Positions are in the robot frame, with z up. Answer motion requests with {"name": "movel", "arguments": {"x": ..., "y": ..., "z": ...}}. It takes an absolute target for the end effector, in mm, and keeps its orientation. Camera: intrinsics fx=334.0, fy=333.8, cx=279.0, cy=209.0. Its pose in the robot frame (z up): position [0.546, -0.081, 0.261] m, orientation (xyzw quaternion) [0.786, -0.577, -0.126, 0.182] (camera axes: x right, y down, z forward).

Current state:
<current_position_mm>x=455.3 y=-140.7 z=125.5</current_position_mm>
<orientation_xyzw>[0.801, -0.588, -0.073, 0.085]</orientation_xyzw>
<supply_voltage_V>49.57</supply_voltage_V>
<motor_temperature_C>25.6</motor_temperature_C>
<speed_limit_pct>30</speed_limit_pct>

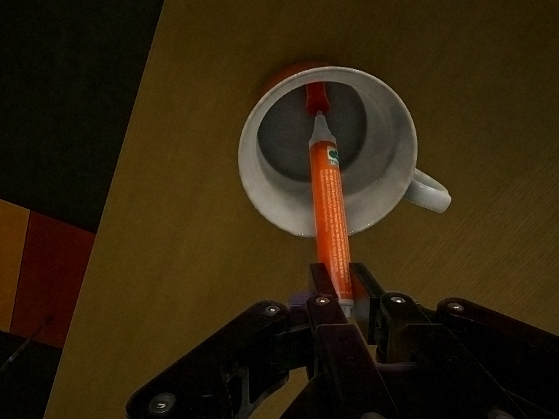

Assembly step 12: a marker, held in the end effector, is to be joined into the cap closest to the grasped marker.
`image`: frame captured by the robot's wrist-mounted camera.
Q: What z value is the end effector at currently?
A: 125.5 mm
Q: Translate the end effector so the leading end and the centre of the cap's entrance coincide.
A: {"name": "movel", "arguments": {"x": 456.4, "y": -139.9, "z": 120.9}}
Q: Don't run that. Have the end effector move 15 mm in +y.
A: {"name": "movel", "arguments": {"x": 455.3, "y": -125.7, "z": 125.5}}
